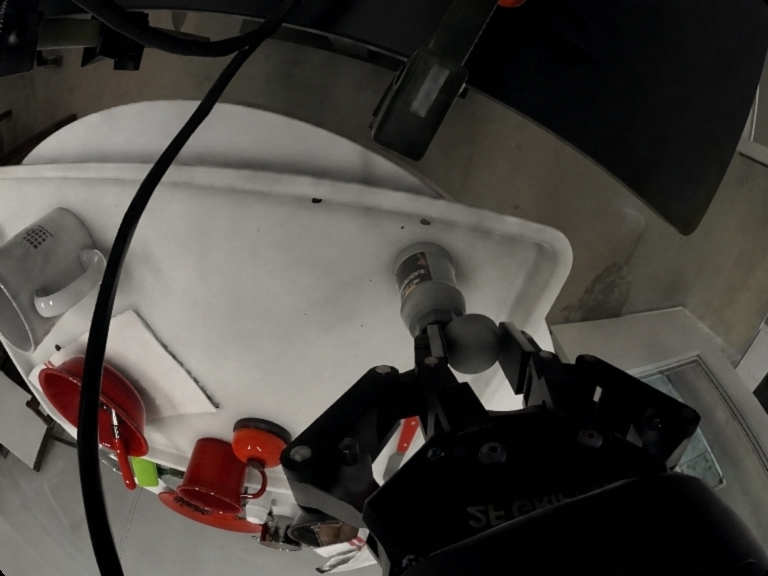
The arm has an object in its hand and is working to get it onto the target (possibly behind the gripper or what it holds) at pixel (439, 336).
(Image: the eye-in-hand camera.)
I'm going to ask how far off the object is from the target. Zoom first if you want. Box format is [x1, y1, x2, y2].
[380, 250, 550, 420]
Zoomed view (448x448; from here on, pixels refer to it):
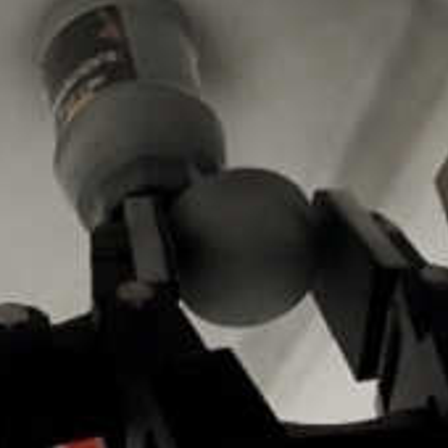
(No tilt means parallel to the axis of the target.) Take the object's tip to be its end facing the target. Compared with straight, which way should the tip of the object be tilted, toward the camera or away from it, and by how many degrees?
Toward the camera, 13.0°
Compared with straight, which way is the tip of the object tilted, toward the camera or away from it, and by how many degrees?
Away from the camera, 13.0°
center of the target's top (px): [157, 227]
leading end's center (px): [238, 239]
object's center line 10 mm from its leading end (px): [248, 267]
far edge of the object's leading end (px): [254, 301]
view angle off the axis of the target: 44.1°
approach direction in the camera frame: [-0.03, -0.56, 0.83]
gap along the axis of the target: 9 mm
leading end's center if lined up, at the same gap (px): [164, 257]
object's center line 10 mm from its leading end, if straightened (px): [250, 276]
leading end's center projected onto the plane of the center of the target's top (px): [228, 209]
